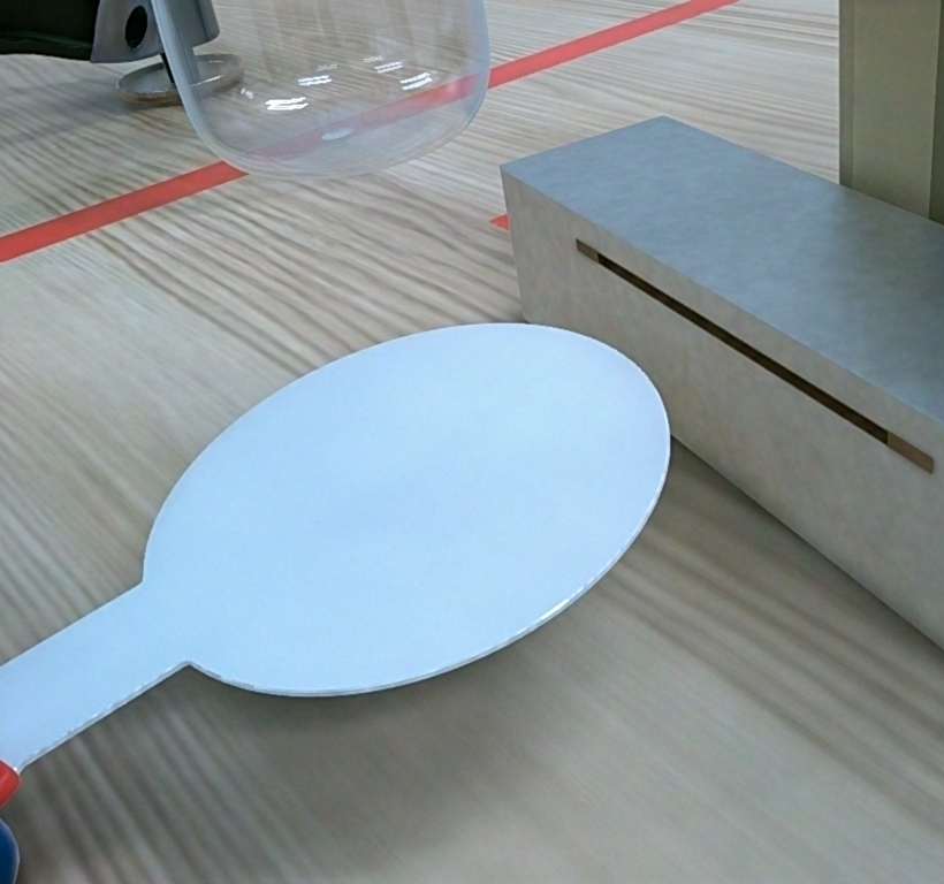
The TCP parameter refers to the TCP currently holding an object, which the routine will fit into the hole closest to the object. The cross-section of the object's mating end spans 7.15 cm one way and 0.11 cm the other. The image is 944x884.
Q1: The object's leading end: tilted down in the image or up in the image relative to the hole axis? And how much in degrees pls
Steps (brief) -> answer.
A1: Leading end at (613, 350)
50 mm back along its center line: (311, 531)
If it were straight, that would be at (284, 479)
The difference has a component of 59.1 px down in the image
At about 7.76 px/mm, that's 59.1 / 7.76 = 7.6 mm
Its back end leans asin(7.6 / 50) = 9° that way, so its leading end points up in the image
Answer: up, 9°
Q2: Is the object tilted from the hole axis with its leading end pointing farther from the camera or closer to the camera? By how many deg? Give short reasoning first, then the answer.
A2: If it were straight, the object would be seen about 66° from end-on
It's seen about 65° from end-on
Its back end leans 66 - 65 = 1° closer to the camera, so its leading end points farther from the camera
Answer: farther, 1°
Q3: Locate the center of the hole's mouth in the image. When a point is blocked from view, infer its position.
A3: (718, 332)
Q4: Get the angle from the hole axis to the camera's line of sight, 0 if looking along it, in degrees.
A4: 60°
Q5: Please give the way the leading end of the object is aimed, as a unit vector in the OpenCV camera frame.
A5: [0.79, -0.50, 0.36]
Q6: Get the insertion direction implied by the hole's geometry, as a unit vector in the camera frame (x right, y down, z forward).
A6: [0.86, -0.37, 0.36]
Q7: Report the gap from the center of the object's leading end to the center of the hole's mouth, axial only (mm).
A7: 17.8 mm
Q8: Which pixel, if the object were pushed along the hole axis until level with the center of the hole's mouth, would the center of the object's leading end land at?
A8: (712, 311)
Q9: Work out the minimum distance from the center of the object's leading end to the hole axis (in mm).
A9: 3.4 mm
